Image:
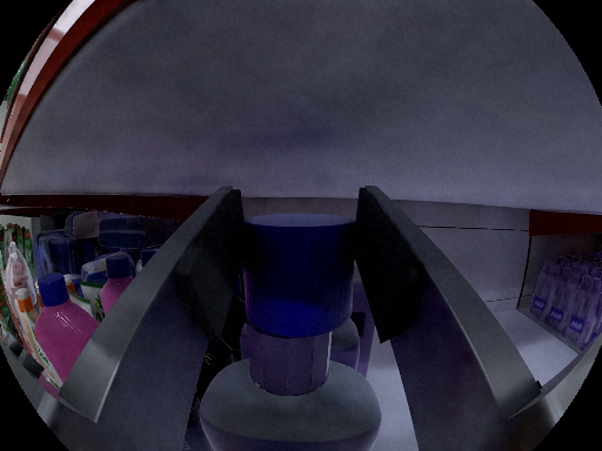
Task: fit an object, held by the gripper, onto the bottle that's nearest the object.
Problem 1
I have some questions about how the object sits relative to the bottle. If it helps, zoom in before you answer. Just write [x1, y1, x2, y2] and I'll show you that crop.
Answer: [180, 210, 360, 390]
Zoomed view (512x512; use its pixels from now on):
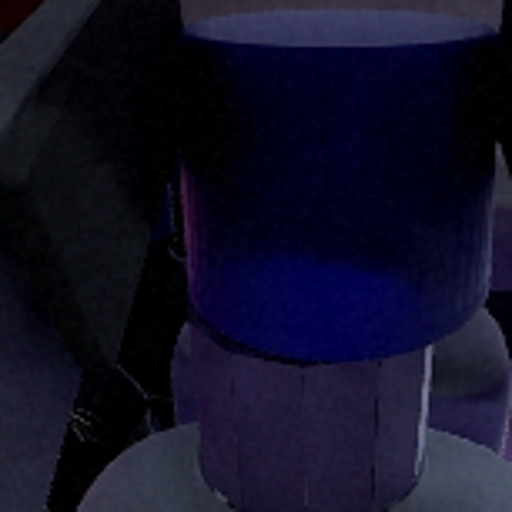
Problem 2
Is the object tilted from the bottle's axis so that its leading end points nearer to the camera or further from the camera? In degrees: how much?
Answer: further, 4 degrees
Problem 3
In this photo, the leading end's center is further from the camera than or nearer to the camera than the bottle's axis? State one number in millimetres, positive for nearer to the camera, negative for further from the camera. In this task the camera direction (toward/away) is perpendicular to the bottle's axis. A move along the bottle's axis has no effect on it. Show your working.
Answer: Leading end at (338, 274), bottle at (309, 298)
Gap along the axis ≈ 3.2 mm
Pushed straight on, it lands at (338, 295)
Its miss has a component of 2.4 px further from the camera
Scale that way ≈ 3.42 px/mm
Offset = 2.4 / 3.42 = 0.7 mm
Final answer: -0.7
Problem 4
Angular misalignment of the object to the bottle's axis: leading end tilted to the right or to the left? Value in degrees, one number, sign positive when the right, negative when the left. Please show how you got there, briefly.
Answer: Leading end at (338, 274)
30 mm back along its center line: (337, 48)
If it were straight, that would be at (341, 46)
The difference has a component of 3.9 px to the left
At about 8.34 px/mm, that's 3.9 / 8.34 = 0.5 mm
Its upper end leans asin(0.5 / 30) = 1° that way, so its leading end points to the right
Final answer: 1
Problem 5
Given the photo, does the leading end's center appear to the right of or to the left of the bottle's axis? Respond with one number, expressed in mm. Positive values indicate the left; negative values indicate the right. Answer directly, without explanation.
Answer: -3.9
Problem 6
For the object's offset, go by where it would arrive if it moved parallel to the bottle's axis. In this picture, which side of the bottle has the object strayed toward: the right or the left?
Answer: It has strayed toward the right.
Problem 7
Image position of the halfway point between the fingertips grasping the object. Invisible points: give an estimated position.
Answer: (338, 24)
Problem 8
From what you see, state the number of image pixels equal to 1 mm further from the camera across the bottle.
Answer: 3.4
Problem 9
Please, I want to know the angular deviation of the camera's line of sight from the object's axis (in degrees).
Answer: 61 degrees
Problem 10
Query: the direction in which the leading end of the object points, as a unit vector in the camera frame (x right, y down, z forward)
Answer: [0.00, 0.99, 0.15]
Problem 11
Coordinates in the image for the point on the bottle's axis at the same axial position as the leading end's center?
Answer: (308, 276)
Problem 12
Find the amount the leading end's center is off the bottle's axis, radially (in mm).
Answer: 3.9 mm
